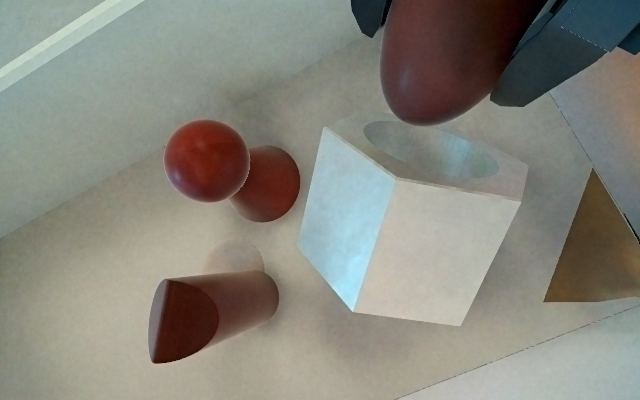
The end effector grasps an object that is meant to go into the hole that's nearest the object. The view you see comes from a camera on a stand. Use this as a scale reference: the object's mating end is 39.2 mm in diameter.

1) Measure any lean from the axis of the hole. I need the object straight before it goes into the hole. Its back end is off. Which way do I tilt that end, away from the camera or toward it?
Toward the camera.
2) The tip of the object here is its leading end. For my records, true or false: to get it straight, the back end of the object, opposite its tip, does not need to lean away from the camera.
True
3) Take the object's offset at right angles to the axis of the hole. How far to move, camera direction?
6 mm away from the camera.
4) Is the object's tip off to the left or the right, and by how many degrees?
The left, 11°
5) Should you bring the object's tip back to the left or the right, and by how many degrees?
The right, 11°
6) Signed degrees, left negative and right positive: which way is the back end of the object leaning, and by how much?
+11°
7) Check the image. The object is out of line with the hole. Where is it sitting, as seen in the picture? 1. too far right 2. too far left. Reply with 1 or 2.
2
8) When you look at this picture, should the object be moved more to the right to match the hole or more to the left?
right
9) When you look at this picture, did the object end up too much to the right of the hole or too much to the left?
left
